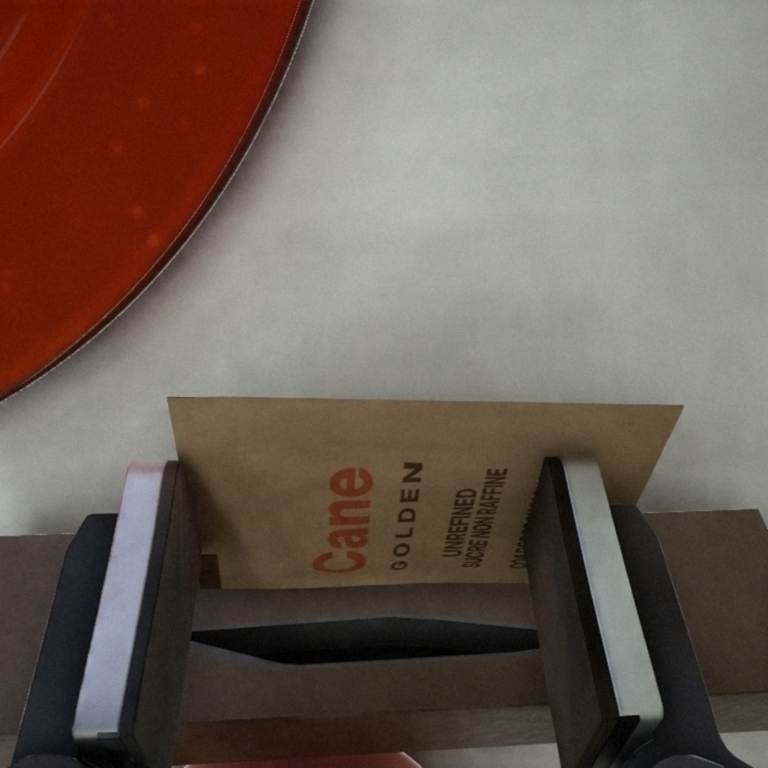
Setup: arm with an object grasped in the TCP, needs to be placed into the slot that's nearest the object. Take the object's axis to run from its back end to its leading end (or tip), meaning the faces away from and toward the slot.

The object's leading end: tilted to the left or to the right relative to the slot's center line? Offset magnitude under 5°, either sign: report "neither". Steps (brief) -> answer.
Leading end at (404, 584)
30 mm back along its center line: (422, 464)
If it were straight, that would be at (418, 471)
The difference has a component of 2.7 px to the right
At about 7.52 px/mm, that's 2.7 / 7.52 = 0.4 mm
Its back end leans asin(0.4 / 30) = 1° that way, so its leading end points to the left
So: neither

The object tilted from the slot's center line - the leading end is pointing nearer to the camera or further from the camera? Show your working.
If it were straight, the object would be seen about 29° from end-on
It's seen about 32° from end-on
Its back end leans 32 - 29 = 3° further from the camera, so its leading end points nearer to the camera
So: nearer

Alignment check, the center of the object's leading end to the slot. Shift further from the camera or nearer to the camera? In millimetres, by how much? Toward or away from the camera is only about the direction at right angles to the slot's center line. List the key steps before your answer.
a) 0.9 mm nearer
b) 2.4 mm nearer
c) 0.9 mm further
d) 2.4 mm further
Leading end at (404, 584), slot at (394, 637)
Gap along the axis ≈ 14.0 mm
Pushed straight in, it lands at (399, 624)
Its miss has a component of 13.1 px further from the camera
Scale that way ≈ 5.47 px/mm
Offset = 13.1 / 5.47 = 2.4 mm
So: b

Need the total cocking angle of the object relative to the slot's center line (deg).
2
